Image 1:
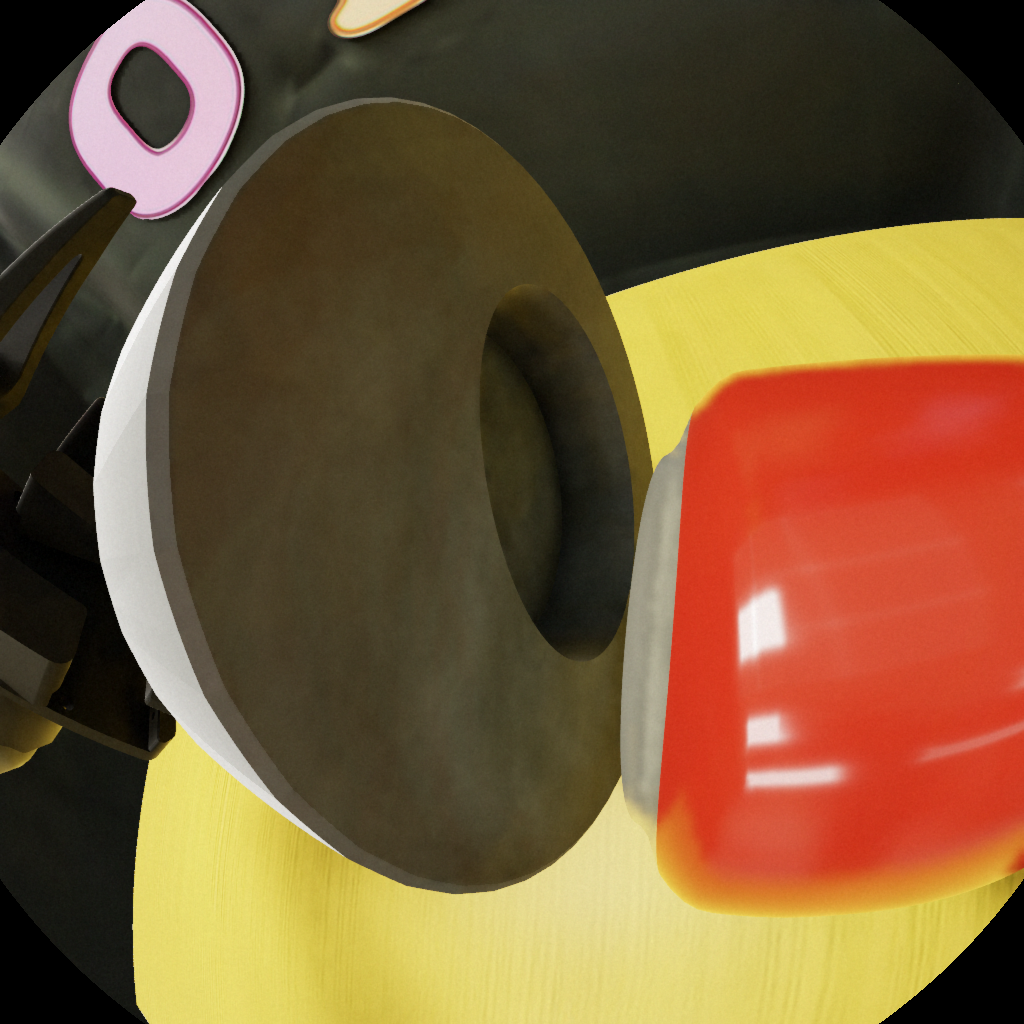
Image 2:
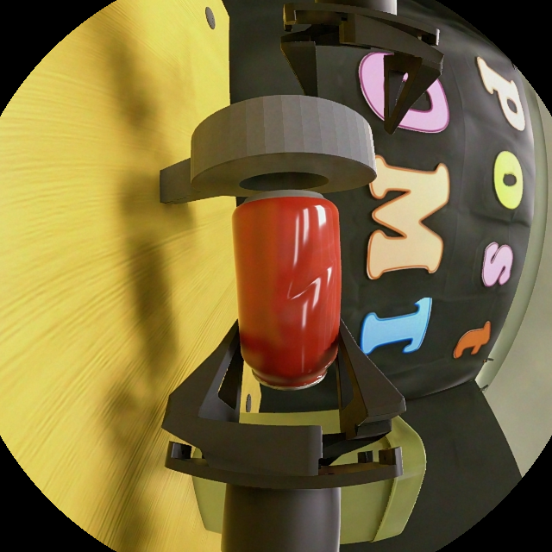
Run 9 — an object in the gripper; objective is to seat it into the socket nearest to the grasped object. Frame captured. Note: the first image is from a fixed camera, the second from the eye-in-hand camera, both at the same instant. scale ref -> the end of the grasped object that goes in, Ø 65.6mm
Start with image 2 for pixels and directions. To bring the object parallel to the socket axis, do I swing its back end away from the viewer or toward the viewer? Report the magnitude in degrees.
away, 4°
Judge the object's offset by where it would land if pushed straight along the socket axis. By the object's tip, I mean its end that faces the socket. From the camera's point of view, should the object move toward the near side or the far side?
Toward the far side.
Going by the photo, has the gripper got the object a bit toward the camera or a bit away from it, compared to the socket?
A bit toward the camera, 32.8 mm.
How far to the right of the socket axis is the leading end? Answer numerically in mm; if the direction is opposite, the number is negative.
-0.5
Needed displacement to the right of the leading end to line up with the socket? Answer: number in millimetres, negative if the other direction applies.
+0.5
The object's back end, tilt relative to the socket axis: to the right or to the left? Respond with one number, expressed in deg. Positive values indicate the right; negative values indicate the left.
0
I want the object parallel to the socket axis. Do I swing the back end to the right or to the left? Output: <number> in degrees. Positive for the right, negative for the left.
0
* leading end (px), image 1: (673, 640)
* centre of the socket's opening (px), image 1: (585, 467)
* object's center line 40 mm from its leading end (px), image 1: (957, 632)
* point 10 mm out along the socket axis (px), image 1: (638, 459)
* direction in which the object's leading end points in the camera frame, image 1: [-0.85, 0.05, 0.53]
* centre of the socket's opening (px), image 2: (284, 183)
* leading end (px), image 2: (284, 198)
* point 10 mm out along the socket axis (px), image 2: (284, 195)
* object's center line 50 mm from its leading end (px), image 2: (287, 278)
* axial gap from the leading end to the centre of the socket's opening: 16.7 mm
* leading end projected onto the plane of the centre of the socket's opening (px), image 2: (282, 172)
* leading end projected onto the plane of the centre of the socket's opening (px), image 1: (559, 640)
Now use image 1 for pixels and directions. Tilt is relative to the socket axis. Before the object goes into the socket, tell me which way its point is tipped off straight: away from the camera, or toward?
Away
